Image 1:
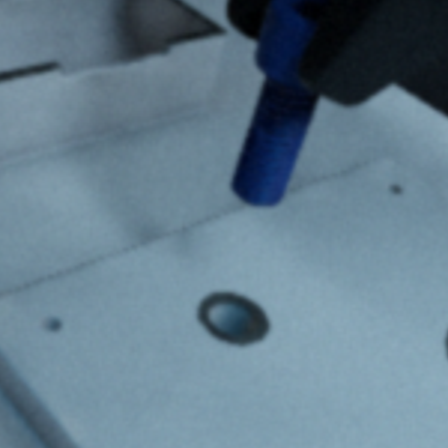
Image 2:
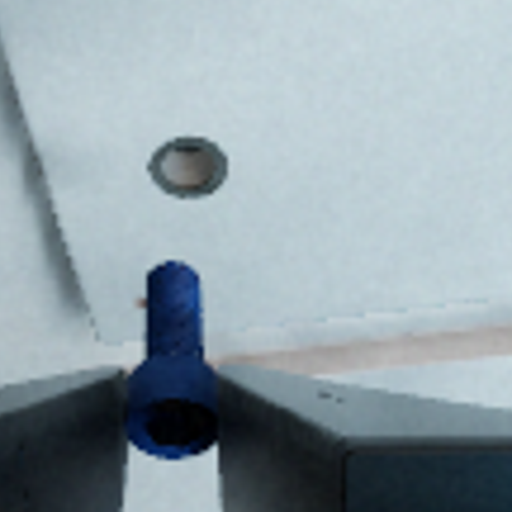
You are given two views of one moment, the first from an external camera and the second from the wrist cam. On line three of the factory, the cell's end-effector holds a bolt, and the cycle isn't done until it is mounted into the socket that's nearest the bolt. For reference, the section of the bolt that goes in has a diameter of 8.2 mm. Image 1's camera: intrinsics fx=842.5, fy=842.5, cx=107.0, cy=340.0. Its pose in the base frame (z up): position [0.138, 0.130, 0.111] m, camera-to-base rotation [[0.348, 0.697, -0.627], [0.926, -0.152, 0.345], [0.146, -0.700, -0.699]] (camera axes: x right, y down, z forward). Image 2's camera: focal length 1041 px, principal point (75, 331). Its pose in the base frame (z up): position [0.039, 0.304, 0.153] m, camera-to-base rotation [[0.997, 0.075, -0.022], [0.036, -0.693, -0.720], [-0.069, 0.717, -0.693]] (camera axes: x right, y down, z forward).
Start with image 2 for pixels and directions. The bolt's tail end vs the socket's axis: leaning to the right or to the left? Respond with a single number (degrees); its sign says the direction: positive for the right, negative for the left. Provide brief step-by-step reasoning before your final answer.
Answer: Leading end at (173, 281)
20 mm back along its center line: (173, 382)
If it were straight, that would be at (172, 383)
The difference has a component of 0.4 px to the right
At about 7.49 px/mm, that's 0.4 / 7.49 = 0.1 mm
Its tail end leans asin(0.1 / 20) = 0° that way
So: 0
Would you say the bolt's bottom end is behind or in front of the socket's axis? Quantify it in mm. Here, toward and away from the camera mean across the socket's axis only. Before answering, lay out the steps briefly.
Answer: Image 2: leading end at (173, 281), socket at (188, 168)
Image 1: leading end at (256, 192), socket at (233, 317)
Let g be the gap along the axis, d the offset away from image 2's camera, and s the offset to the right in image 2
s ≈ -2.4 mm
In image 2 it looks 16.5 mm out along the axis: 0.6 g + 0.8 d + 0.01 s = 16.5
In image 1 it looks 19.2 mm out along the axis: 0.76 g - 0.47 d - 0.45 s = 19.2
Solving: g = 25.0 mm, d = 1.9 mm
So: 1.9 mm behind
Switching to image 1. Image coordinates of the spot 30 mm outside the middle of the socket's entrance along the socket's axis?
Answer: (284, 171)
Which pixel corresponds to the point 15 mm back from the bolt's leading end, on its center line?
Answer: (285, 104)
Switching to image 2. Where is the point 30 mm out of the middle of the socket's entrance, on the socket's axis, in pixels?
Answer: (189, 295)
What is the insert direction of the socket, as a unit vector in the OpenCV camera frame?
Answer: [0.07, -0.72, 0.69]
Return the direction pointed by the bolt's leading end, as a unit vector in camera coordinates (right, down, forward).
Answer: [0.07, -0.71, 0.70]
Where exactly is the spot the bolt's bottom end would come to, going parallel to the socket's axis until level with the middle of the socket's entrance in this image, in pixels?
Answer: (174, 177)
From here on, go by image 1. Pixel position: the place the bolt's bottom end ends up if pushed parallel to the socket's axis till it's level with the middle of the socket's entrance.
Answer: (217, 311)
